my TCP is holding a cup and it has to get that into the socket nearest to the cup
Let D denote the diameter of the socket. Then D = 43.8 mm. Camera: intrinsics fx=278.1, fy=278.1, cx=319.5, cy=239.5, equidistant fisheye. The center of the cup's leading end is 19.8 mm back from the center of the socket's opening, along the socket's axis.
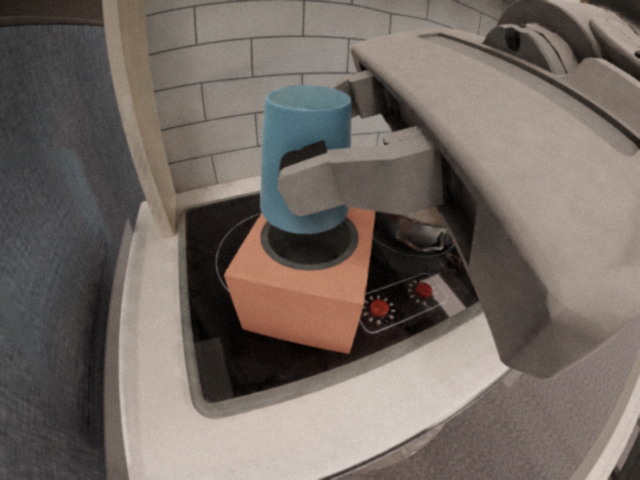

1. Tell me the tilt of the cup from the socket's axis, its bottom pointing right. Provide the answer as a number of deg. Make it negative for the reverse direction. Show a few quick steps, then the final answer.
Bottom at [304, 202]
50 mm back along its center line: [308, 100]
If it were straight, that would be at [305, 97]
The difference has a component of 2.5 px right
At about 2.64 px/mm, that's 2.5 / 2.64 = 0.9 mm
Its rear end leans asin(0.9 / 50) = 1° that way, so its bottom points left
Answer: -1
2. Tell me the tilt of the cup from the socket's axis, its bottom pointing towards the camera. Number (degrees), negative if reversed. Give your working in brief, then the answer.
If it were straight, the cup would be seen about 55° from end-on
It's seen about 51° from end-on
Its rear end leans 55 - 51 = 4° closer to the camera, so its bottom points farther from the camera
Answer: -4
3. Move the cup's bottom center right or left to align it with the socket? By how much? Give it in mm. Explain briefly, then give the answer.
Bottom at [304, 202], socket at [309, 233]
Gap along the axis ≈ 19.8 mm
Pushed straight in, it lands at [304, 234]
Its miss has a component of 4.7 px left
Scale that way ≈ 1.92 px/mm
Offset = 4.7 / 1.92 = 2.4 mm
Answer: right, 2.4 mm
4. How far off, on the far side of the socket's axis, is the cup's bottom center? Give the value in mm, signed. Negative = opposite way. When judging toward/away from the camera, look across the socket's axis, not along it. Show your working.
Bottom at [304, 202], socket at [309, 233]
Gap along the axis ≈ 19.8 mm
Pushed straight in, it lands at [304, 234]
Its miss has a component of 0.5 px closer to the camera
Scale that way ≈ 1.26 px/mm
Offset = 0.5 / 1.26 = 0.4 mm
Answer: -0.4
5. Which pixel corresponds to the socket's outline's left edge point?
[267, 233]
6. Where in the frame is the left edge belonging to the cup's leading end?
[260, 201]
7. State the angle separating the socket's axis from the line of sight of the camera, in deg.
49 degrees
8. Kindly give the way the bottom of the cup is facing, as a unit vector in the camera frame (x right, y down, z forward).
[-0.06, 0.68, 0.73]
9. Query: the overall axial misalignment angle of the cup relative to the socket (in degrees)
5 degrees
